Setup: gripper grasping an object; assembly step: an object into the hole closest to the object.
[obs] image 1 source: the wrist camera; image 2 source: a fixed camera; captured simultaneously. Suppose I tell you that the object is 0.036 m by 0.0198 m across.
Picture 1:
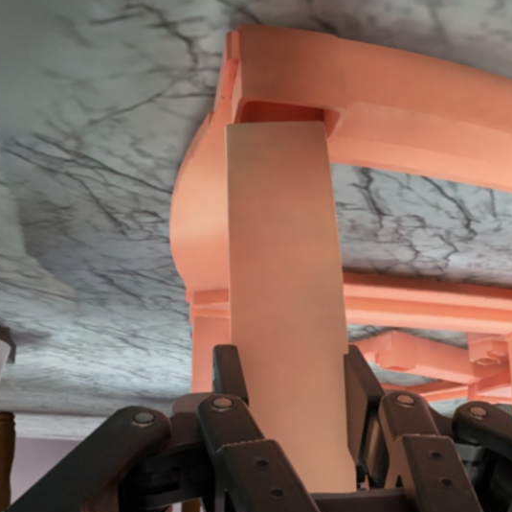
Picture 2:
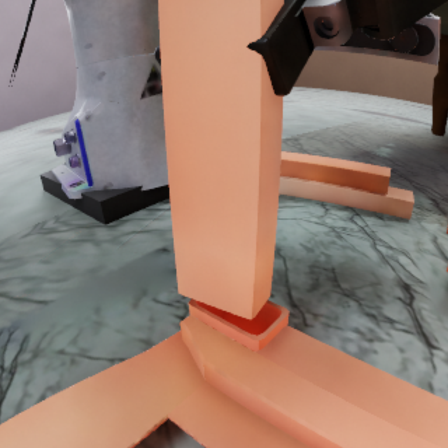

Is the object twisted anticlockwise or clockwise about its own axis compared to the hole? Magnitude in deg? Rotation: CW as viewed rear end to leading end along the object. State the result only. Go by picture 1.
11 deg anticlockwise
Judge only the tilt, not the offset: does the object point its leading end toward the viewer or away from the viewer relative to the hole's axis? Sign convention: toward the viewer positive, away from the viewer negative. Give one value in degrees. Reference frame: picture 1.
-1
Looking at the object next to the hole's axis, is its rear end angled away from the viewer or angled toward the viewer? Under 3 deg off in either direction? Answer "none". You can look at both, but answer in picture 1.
none
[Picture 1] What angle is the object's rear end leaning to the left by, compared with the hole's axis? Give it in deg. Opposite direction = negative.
-2
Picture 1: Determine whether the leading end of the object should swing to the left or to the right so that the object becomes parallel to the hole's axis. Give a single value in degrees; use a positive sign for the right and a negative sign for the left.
2
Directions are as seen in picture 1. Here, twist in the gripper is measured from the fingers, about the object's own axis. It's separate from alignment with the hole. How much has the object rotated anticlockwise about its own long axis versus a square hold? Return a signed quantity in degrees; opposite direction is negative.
8
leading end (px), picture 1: (274, 138)
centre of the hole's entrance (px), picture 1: (288, 120)
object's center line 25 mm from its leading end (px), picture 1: (279, 194)
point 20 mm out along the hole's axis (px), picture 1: (291, 164)
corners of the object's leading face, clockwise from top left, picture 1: (224, 124), (325, 121), (320, 152), (228, 155)
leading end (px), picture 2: (224, 293)
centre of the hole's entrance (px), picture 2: (237, 307)
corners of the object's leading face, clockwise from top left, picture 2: (177, 292), (201, 270), (272, 293), (252, 320)
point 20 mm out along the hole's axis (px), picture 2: (237, 269)
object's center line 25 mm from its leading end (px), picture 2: (224, 242)
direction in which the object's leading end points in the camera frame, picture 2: [0.02, 0.84, 0.54]
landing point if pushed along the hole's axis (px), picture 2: (225, 305)
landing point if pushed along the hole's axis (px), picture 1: (274, 123)
